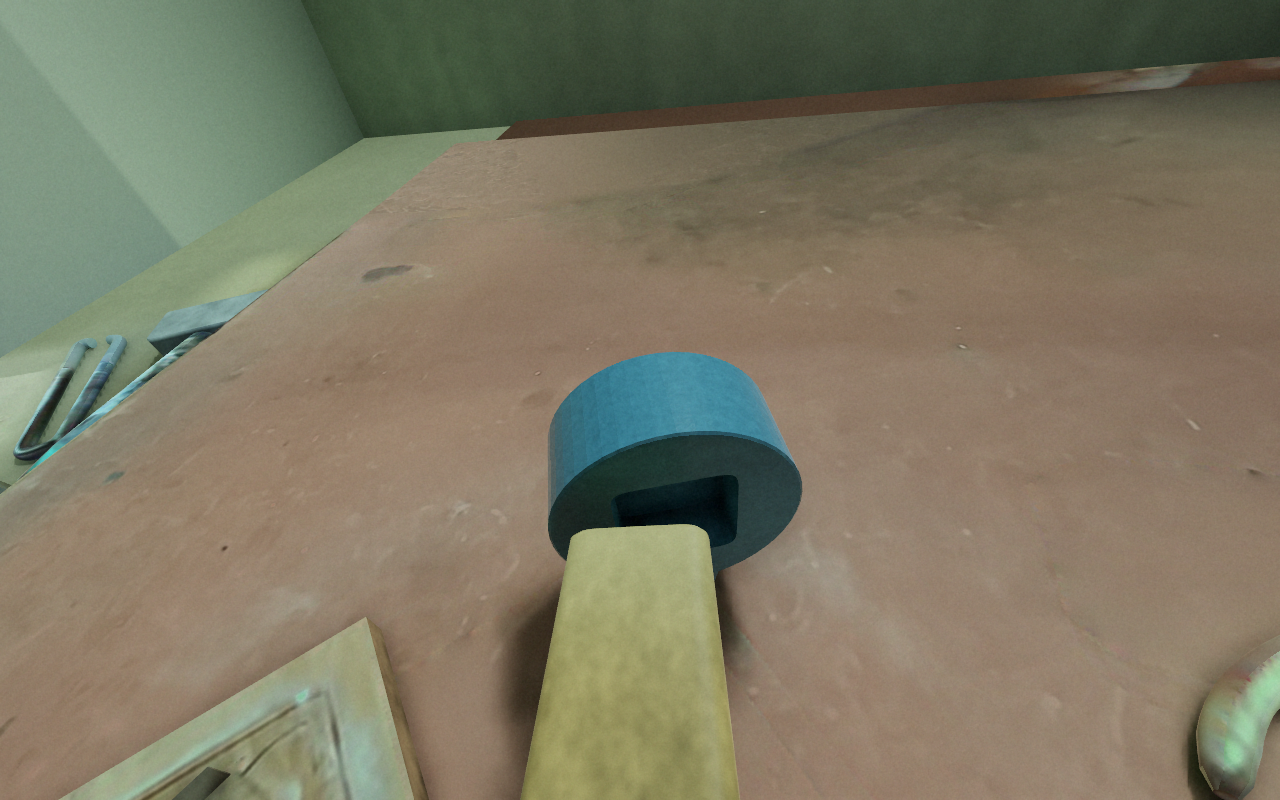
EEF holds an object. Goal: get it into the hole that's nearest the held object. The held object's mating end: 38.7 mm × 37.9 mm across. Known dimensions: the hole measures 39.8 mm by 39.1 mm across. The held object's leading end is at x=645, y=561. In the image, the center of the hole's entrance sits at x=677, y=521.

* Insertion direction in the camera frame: [-0.14, -0.67, 0.73]
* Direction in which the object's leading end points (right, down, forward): [0.03, -0.65, 0.76]
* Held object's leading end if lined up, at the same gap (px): x=687, y=566
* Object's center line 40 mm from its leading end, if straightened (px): x=670, y=721
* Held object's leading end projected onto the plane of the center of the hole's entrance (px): x=637, y=515
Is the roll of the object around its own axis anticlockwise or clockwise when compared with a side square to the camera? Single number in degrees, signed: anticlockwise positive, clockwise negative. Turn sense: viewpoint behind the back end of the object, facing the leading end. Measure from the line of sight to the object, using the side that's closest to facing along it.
8
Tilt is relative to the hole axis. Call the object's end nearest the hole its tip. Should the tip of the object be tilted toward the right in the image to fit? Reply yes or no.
no
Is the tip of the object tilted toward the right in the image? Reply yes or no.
yes
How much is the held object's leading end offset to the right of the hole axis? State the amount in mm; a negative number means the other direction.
-12
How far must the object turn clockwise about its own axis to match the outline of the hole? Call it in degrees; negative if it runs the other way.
1
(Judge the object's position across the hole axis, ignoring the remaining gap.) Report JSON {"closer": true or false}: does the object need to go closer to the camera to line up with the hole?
{"closer": false}
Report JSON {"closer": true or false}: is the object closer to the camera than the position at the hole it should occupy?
{"closer": true}
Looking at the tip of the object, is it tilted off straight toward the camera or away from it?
Away
